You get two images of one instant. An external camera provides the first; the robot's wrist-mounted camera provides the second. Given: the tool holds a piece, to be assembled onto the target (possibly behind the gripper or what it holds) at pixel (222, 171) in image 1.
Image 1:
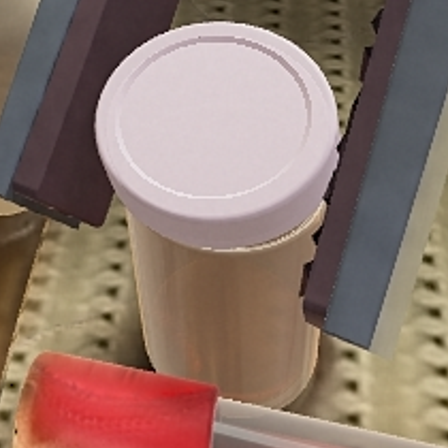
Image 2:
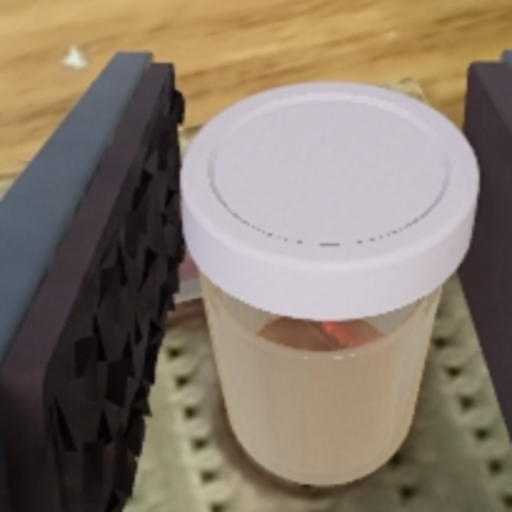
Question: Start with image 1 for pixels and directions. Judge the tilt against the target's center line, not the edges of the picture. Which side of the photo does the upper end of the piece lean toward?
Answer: The left.
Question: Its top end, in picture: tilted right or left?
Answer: left
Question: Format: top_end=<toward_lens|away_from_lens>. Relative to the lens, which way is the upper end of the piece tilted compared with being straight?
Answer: top_end=toward_lens
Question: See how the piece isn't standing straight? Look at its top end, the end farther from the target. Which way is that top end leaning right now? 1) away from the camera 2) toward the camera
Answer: 2
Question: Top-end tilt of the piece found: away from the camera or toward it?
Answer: The top end is tilted 13° toward the camera.
